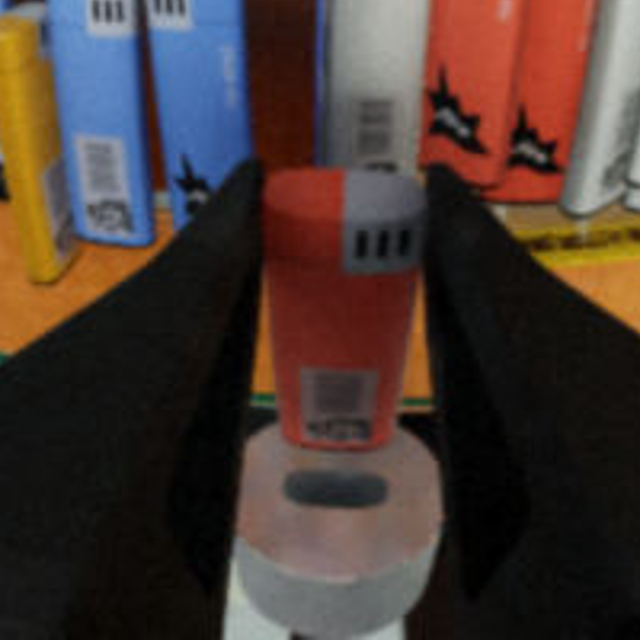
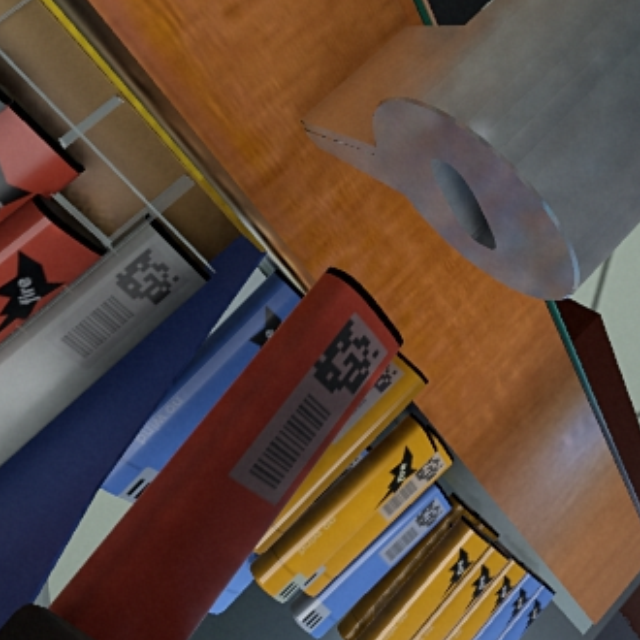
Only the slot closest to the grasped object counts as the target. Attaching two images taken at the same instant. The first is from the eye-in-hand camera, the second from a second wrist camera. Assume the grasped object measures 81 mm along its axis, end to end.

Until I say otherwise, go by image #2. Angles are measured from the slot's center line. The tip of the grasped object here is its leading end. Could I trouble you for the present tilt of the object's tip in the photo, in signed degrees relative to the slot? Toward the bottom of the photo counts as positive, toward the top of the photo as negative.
-8°

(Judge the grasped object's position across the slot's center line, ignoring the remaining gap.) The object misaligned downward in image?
Yes

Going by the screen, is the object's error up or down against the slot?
The error is down on the screen.

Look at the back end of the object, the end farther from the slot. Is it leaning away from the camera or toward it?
Toward it
